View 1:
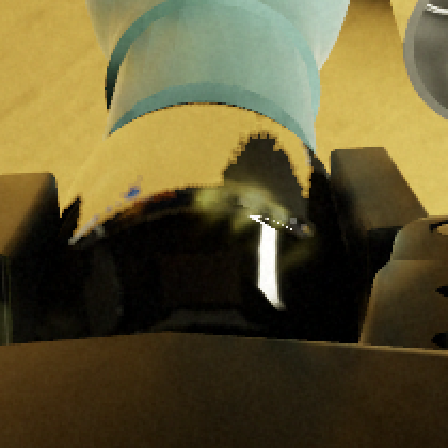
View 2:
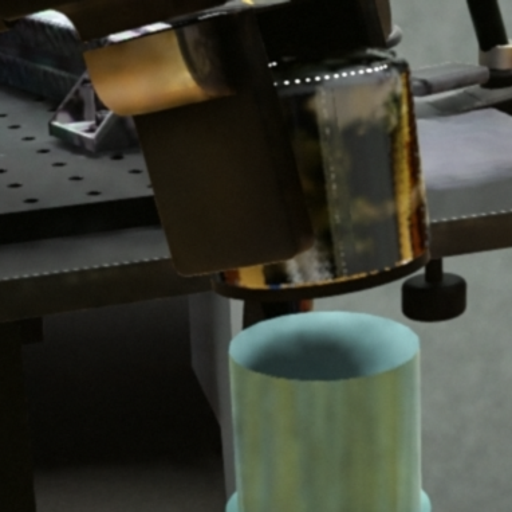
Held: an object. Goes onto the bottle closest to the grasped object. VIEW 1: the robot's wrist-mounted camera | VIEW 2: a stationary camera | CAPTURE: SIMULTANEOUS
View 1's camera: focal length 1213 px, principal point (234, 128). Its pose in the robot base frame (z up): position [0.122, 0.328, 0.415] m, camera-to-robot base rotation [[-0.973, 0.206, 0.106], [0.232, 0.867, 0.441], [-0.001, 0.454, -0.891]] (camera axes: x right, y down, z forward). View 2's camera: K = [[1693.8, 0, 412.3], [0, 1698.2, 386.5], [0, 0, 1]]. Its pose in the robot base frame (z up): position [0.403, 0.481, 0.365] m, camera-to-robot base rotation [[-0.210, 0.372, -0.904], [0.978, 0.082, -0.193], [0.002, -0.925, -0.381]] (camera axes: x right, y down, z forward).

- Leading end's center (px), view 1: (204, 229)
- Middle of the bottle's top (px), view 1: (207, 184)
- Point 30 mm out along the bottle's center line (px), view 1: (201, 307)
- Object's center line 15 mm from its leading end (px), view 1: (201, 277)
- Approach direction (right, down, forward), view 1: [0.00, -0.45, 0.89]
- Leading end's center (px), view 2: (321, 271)
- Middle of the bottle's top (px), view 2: (324, 343)
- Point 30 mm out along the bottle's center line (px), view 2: (320, 168)
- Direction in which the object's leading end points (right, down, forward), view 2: [0.14, 0.94, 0.32]
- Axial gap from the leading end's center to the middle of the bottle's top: 0.013 m
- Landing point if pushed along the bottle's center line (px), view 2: (322, 343)
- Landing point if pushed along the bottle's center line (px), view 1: (206, 183)

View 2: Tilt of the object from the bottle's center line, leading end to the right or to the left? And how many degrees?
7.7° right

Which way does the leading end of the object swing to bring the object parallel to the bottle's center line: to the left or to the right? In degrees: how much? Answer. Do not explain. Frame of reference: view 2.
7.7° left
